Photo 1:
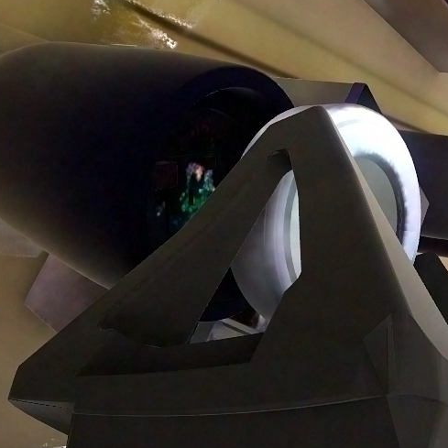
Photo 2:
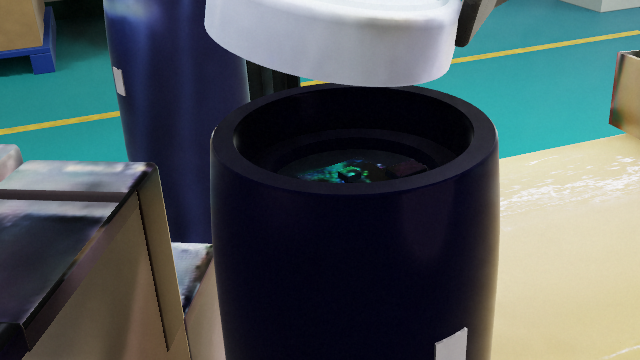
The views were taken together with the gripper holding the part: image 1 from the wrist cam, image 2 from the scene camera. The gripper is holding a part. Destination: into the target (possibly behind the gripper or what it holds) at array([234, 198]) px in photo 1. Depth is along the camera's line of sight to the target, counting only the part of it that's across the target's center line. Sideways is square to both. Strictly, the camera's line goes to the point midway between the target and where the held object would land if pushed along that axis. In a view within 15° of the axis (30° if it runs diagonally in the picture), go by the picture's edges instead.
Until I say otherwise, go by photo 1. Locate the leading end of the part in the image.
(316,219)
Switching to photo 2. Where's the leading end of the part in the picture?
(328,37)
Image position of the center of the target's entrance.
(352,127)
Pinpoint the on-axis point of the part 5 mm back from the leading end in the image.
(332,17)
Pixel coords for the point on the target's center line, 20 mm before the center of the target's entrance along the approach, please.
(350,52)
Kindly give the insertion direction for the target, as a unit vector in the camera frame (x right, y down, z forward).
[0.04, 0.89, 0.46]
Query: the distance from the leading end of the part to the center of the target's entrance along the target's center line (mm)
24.4
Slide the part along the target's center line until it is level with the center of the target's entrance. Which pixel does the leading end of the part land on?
(332,129)
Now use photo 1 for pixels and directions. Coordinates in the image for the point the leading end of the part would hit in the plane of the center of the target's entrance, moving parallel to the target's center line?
(246,201)
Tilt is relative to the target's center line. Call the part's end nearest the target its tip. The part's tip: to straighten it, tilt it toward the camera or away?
Toward, by 10.8°.
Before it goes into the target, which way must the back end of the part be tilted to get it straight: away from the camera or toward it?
The back end must be tilted 10.8° away from the camera.
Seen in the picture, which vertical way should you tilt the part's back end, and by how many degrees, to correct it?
Down, 4.7°
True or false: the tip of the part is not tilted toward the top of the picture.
True
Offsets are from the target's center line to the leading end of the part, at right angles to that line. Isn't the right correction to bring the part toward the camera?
Yes
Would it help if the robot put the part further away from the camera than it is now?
No
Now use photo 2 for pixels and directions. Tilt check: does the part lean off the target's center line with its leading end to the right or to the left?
Left
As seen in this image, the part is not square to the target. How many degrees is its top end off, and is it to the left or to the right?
11.6 degrees, to the right
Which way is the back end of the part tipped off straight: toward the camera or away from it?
The back end is tipped toward the camera.
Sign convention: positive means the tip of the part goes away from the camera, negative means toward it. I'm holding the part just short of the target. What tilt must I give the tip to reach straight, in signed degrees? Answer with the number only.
-2.0
